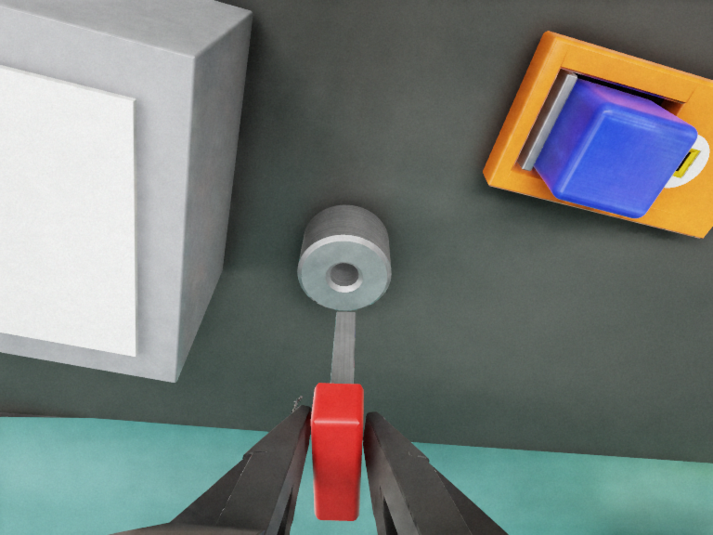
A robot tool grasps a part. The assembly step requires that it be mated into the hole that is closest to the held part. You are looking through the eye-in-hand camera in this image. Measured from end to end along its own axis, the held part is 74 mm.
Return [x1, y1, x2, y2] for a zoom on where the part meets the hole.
[280, 250, 430, 400]
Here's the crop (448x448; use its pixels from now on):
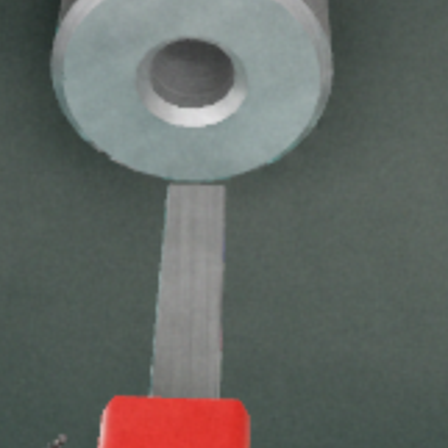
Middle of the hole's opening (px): (191,82)
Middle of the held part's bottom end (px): (196,205)
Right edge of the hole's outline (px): (244,84)
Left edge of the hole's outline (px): (138,79)
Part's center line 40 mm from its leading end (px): (184,417)
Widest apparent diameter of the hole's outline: 106 px
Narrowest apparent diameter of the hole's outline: 84 px
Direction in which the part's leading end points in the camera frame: [0.02, -0.52, 0.85]

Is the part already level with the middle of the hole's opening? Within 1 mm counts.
No
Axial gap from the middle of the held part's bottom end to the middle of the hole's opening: 29 mm
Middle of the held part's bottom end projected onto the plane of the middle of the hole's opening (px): (202,80)
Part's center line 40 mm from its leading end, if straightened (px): (186,433)

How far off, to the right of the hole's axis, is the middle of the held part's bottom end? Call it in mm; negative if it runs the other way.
2

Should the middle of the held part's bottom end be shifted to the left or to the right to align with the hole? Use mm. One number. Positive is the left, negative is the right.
2

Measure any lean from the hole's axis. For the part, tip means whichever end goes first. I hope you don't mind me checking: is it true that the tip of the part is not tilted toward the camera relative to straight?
Yes

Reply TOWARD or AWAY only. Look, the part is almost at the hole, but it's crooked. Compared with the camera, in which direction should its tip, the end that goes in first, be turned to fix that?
TOWARD
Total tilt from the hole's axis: 3.9 degrees
